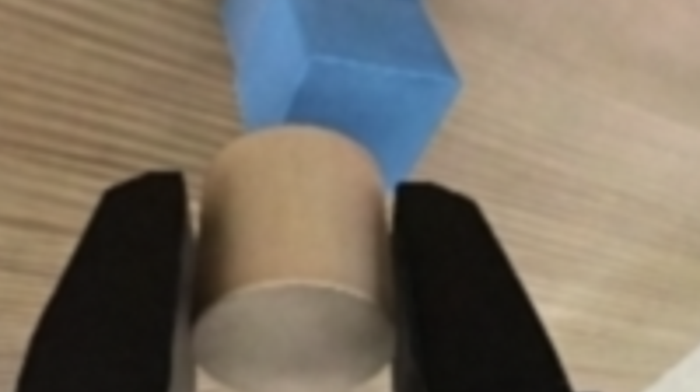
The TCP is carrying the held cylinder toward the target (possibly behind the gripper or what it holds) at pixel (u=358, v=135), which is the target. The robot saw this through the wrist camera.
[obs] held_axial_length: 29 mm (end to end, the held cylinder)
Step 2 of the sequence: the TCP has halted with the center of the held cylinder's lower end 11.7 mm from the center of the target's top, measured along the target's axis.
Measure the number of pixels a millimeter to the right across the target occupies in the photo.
5.7
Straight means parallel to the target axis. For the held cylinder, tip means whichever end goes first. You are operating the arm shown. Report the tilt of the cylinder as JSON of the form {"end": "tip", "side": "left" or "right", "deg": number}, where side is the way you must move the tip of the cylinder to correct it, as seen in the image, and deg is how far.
{"end": "tip", "side": "left", "deg": 11}
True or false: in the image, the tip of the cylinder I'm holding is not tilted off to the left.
True
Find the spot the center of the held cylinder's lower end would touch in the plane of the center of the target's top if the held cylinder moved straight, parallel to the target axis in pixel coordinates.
(279, 136)
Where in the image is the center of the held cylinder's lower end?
(293, 186)
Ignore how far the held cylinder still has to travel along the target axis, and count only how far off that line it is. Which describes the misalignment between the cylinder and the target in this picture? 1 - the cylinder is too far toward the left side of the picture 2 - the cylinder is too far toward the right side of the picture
1
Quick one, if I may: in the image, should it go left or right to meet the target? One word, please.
right
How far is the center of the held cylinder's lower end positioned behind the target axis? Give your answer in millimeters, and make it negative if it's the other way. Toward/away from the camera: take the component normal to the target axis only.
-5.6
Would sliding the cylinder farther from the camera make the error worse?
No
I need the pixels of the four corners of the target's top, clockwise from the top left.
(310, 58), (467, 85), (399, 198), (253, 183)
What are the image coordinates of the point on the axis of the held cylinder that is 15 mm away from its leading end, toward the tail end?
(293, 262)
